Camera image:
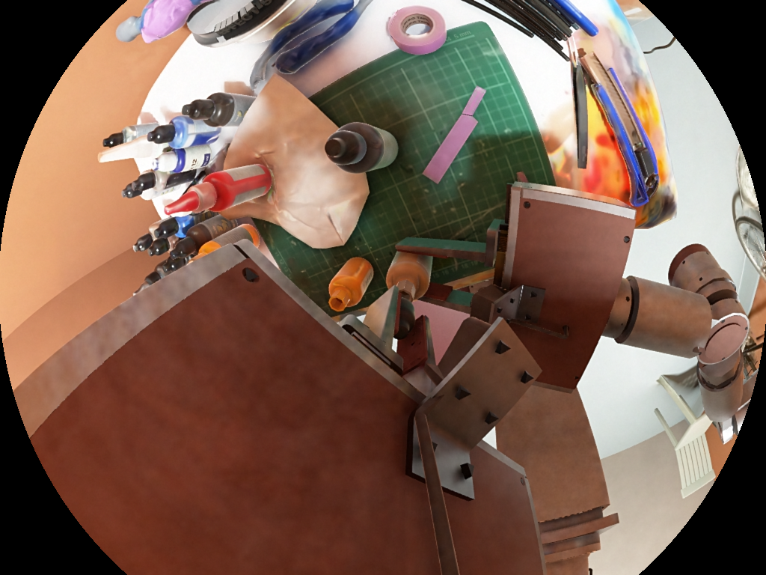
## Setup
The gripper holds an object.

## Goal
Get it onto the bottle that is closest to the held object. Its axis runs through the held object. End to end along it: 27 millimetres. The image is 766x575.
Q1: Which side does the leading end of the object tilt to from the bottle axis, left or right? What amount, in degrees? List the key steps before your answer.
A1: Leading end at [399, 310]
20 mm back along its center line: [399, 326]
If it were straight, that would be at [393, 329]
The difference has a component of 4.3 px right
At about 1.74 px/mm, that's 4.3 / 1.74 = 2.5 mm
Its back end leans asin(2.5 / 20) = 7° that way, so its leading end points left
=> Left, 7°

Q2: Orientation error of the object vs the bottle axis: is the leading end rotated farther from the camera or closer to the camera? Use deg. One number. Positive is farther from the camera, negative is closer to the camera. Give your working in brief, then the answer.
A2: Leading end at [399, 310]
20 mm back along its center line: [399, 326]
If it were straight, that would be at [393, 329]
The difference has a component of 4.6 px closer to the camera
At about 1.35 px/mm, that's 4.6 / 1.35 = 3.4 mm
Its back end leans asin(3.4 / 20) = 10° that way, so its leading end points farther from the camera
=> 10
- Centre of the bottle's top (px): [402, 298]
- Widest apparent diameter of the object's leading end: 30 px
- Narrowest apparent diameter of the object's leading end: 27 px
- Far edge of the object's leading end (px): [395, 323]
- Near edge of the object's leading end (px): [402, 297]
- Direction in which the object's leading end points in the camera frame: [0.05, -0.36, 0.93]
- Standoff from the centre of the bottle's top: 15.8 mm
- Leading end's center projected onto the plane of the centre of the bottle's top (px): [402, 298]
